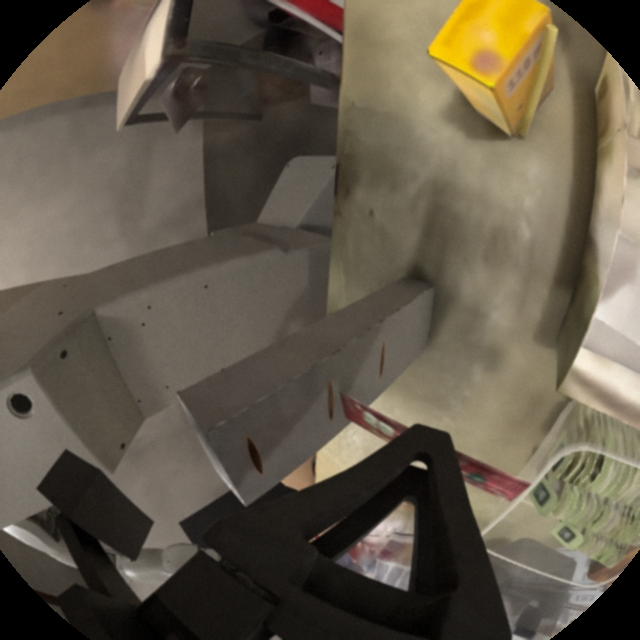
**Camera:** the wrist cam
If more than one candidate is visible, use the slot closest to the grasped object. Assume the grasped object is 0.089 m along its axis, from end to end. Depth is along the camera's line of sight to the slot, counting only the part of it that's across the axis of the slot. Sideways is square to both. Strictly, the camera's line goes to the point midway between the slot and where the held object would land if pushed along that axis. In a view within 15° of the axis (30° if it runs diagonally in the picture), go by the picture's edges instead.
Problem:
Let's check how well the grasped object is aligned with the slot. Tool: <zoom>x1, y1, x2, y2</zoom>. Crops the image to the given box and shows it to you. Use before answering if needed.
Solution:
<zoom>300, 300, 530, 530</zoom>
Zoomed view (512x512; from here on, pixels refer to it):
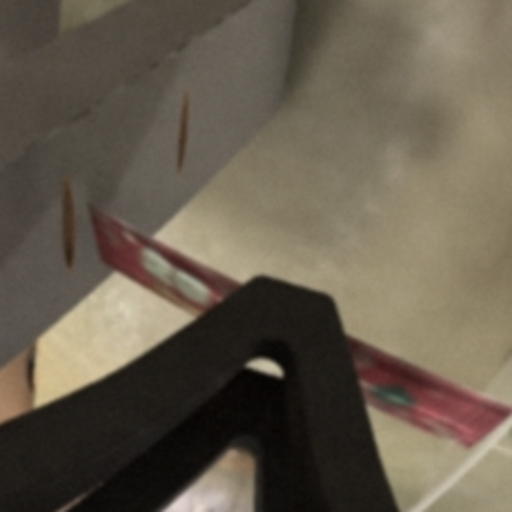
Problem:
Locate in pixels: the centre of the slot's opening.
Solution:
[68, 228]
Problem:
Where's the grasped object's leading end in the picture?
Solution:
[93, 234]
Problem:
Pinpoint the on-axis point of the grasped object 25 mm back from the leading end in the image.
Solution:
[195, 291]
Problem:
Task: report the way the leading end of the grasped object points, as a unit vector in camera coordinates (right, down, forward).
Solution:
[-0.74, -0.29, 0.61]
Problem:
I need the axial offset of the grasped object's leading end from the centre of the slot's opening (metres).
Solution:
0.0059
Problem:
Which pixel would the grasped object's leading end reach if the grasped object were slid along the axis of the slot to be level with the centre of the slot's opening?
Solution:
[72, 221]
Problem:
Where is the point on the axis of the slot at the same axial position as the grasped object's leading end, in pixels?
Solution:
[89, 240]
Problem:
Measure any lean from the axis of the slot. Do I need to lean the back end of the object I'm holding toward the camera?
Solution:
Yes.
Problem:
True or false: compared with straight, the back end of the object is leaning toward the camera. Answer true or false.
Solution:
false
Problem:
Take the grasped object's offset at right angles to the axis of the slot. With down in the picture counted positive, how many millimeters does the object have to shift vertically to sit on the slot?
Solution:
1.5 mm
